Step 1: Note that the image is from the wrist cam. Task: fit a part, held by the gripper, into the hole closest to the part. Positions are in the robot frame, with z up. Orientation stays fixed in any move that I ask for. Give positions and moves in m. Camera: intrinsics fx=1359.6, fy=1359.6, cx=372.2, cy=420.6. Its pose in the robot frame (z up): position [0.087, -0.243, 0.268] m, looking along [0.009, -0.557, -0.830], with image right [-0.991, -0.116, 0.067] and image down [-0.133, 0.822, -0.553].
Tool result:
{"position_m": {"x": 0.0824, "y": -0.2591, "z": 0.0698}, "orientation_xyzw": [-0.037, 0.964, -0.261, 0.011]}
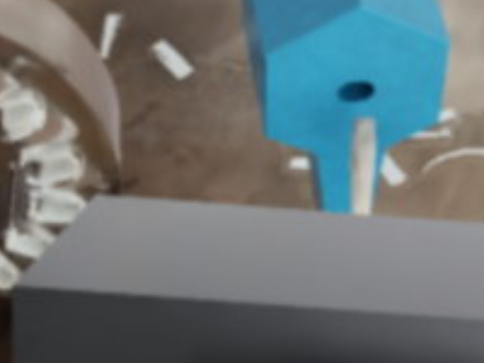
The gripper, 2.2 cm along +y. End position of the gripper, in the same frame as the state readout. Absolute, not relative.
{"x": 0.0824, "y": -0.2371, "z": 0.0698}
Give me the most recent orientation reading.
[-0.037, 0.964, -0.261, 0.011]
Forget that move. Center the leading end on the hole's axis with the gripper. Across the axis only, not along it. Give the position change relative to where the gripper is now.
{"x": -0.0001, "y": 0.0000, "z": -0.0021}
